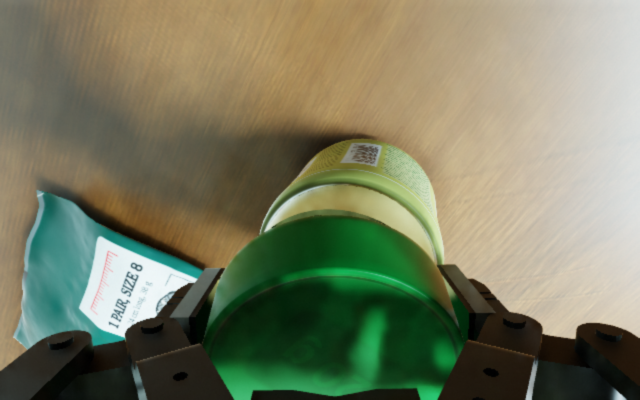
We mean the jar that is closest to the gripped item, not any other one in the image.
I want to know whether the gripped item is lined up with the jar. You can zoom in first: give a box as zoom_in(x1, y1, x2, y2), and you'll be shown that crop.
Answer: zoom_in(200, 40, 560, 400)
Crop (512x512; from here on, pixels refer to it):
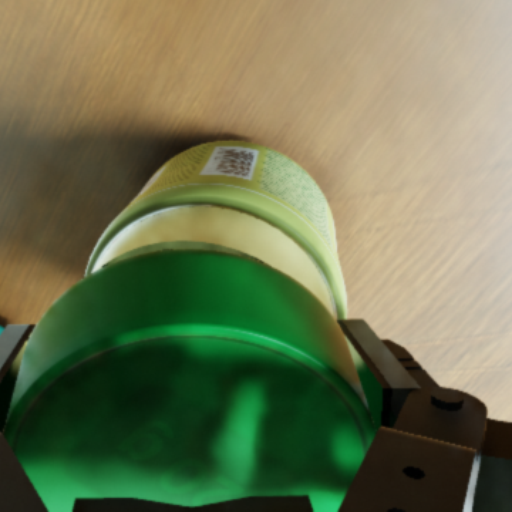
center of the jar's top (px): [193, 368]
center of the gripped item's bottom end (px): [186, 393]
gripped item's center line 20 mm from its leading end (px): [188, 469]
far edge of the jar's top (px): [164, 471]
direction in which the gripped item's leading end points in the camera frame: [0.00, -0.45, 0.89]
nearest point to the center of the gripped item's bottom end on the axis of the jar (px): [186, 394]
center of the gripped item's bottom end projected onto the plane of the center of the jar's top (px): [193, 367]
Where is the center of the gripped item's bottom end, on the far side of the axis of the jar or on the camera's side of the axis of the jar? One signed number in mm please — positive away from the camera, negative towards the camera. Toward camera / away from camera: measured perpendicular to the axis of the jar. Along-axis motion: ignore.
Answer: -0.3
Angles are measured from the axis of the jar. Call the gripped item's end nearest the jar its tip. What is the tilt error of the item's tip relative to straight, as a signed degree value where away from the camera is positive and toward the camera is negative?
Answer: -2°
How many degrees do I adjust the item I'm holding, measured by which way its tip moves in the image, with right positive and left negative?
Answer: 12°
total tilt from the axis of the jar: 12 degrees
